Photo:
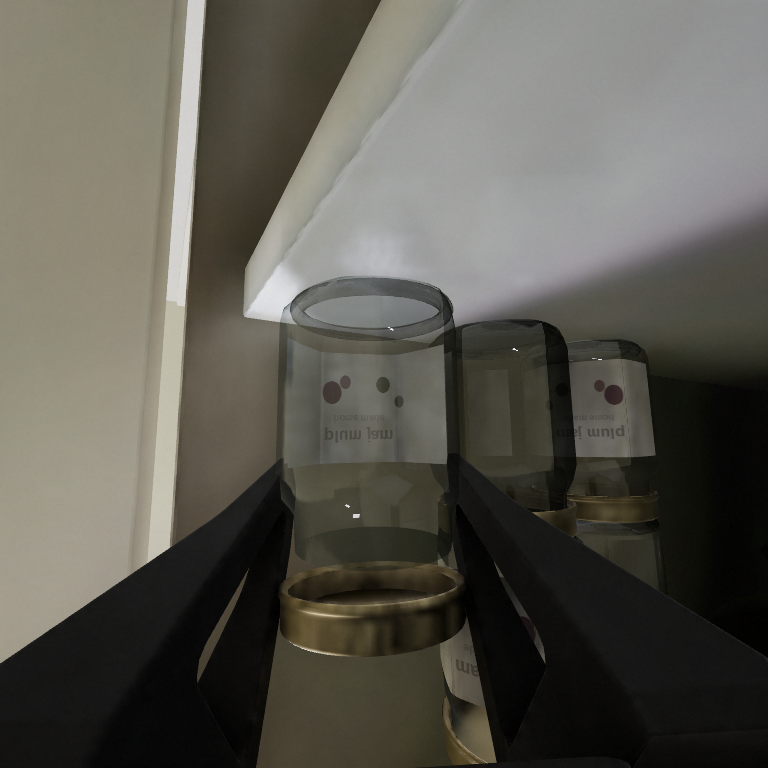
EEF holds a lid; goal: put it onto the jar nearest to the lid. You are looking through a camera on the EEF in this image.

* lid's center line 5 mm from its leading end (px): (373, 599)
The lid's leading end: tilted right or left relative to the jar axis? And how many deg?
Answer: 1° left
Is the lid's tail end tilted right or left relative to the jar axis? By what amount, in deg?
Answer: 1° right
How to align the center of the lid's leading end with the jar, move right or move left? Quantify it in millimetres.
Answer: 0.3 mm right
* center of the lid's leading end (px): (372, 578)
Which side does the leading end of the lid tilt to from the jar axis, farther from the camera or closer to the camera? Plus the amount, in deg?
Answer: 7° farther
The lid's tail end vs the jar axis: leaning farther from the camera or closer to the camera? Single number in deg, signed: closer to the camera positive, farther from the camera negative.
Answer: 7
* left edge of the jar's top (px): (295, 545)
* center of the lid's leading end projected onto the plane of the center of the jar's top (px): (372, 545)
